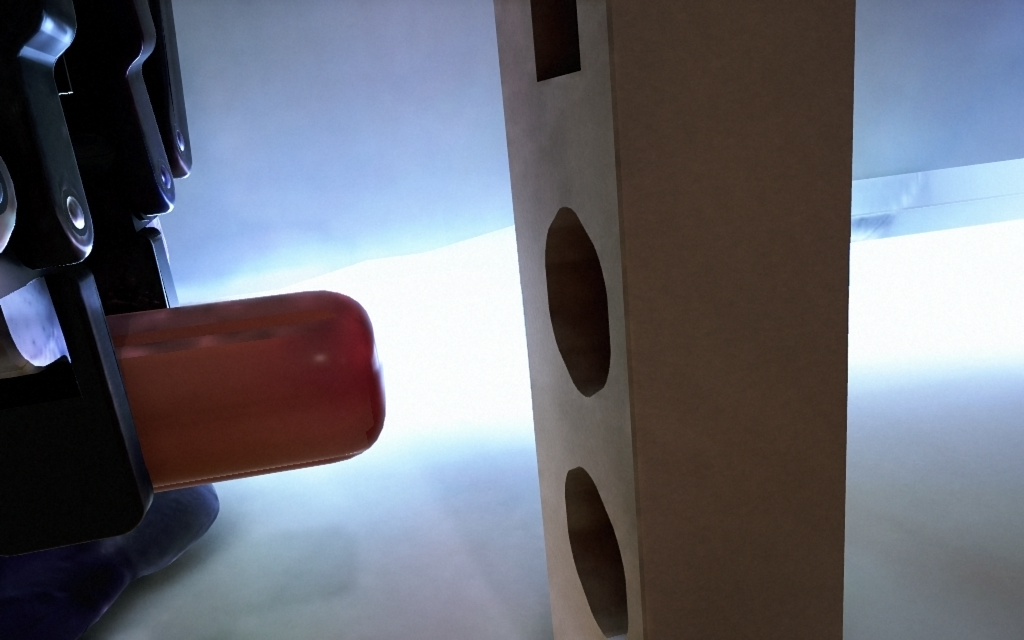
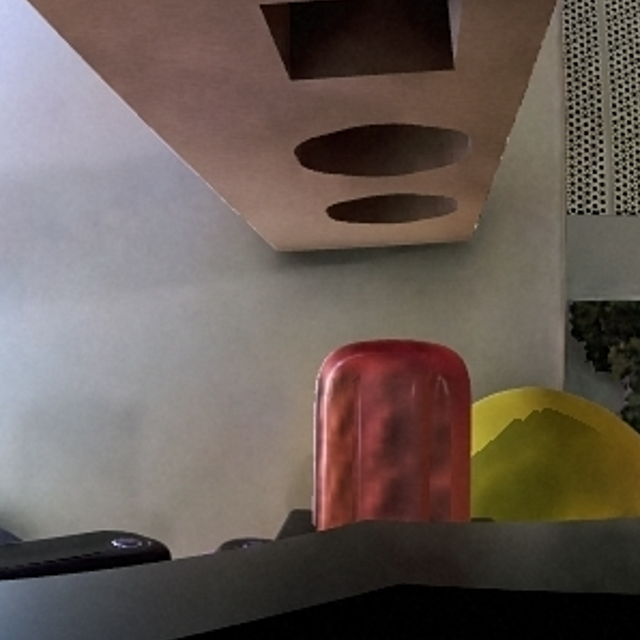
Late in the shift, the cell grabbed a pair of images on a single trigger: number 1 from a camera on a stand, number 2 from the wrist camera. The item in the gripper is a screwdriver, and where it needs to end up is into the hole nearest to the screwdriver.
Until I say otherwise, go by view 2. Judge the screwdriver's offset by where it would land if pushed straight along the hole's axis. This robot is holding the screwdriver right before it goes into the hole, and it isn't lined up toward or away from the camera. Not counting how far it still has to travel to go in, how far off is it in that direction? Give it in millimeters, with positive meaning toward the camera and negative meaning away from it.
-6 mm
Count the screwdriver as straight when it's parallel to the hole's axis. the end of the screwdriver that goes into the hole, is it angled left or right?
right
